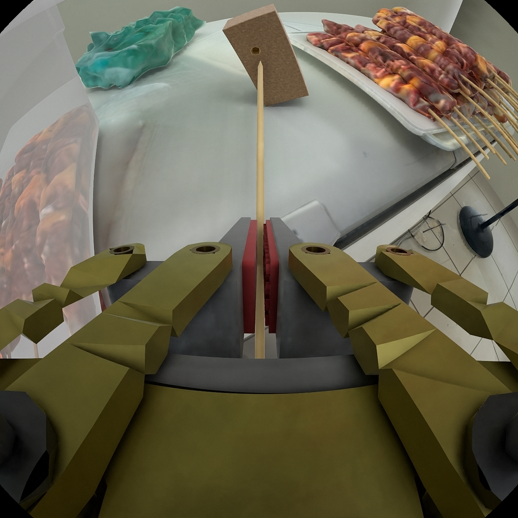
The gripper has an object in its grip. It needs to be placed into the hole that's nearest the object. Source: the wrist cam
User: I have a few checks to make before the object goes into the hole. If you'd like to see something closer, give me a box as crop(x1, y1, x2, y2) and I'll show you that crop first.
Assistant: crop(210, 10, 310, 110)
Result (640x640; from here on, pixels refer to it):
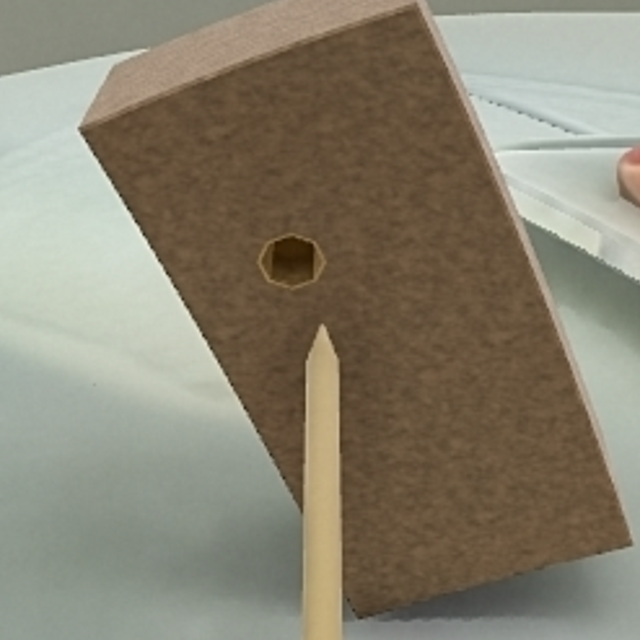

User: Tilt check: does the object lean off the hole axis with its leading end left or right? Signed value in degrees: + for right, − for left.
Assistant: -1

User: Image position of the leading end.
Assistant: [322, 325]

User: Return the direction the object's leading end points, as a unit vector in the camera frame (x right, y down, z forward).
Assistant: [0.00, -0.97, 0.26]

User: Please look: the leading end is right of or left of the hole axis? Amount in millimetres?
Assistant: Right, 4.8 mm

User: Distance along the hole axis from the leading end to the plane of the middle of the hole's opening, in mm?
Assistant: 5.7 mm

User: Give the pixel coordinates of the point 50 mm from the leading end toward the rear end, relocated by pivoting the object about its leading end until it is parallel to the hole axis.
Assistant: [319, 472]

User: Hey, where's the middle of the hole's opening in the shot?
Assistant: [291, 261]

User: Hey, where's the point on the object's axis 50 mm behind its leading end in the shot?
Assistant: [322, 496]

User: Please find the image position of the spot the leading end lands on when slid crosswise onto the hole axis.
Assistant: [290, 273]

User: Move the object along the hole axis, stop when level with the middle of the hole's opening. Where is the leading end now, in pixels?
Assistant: [322, 312]

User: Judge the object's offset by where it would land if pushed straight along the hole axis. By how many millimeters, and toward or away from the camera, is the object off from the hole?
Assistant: 8.8 mm away from the camera.

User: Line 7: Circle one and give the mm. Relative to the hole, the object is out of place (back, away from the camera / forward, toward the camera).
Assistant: Back, away from the camera, 8.8 mm

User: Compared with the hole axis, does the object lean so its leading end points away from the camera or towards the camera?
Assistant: Towards

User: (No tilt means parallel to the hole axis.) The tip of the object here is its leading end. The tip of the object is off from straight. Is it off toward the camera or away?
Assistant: toward

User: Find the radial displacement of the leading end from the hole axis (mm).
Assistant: 10.0 mm
